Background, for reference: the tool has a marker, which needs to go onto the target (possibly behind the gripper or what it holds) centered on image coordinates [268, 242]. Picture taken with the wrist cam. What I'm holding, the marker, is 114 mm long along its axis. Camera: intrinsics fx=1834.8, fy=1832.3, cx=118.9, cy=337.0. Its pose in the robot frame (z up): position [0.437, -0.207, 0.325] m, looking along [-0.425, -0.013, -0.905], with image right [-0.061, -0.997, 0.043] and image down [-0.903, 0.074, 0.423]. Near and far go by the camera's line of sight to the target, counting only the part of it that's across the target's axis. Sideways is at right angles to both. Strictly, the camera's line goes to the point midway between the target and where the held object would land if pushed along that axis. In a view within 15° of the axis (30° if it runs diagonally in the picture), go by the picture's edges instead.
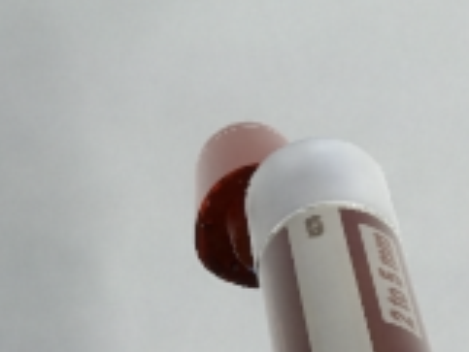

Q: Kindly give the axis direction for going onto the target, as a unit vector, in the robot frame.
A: [0.00, 0.00, -1.00]
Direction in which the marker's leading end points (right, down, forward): [-0.02, -0.55, 0.83]
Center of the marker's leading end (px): [315, 199]
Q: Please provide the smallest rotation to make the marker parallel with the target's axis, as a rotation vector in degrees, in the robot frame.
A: [2, 8, 0]
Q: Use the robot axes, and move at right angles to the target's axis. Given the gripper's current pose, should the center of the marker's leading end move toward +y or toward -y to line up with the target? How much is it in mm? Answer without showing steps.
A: 5.2 mm +y
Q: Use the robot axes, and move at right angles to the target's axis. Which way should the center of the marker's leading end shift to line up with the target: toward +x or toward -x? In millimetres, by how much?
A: 8.9 mm -x
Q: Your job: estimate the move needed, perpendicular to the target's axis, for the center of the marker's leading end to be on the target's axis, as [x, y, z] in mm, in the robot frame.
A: [-8.9, 5.2, 0.0]
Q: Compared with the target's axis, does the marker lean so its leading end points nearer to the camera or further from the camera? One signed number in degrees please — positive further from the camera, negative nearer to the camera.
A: -8
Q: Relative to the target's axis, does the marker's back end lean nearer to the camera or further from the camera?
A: Further
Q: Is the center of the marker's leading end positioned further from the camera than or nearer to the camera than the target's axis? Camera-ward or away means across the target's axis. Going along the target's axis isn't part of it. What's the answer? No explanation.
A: Nearer
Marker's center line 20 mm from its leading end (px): [335, 283]
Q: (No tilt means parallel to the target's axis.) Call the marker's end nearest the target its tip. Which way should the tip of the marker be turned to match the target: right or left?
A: Left
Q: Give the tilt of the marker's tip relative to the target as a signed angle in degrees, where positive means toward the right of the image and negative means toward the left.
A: +4°
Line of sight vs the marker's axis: 30 degrees
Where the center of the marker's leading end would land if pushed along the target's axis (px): [306, 175]
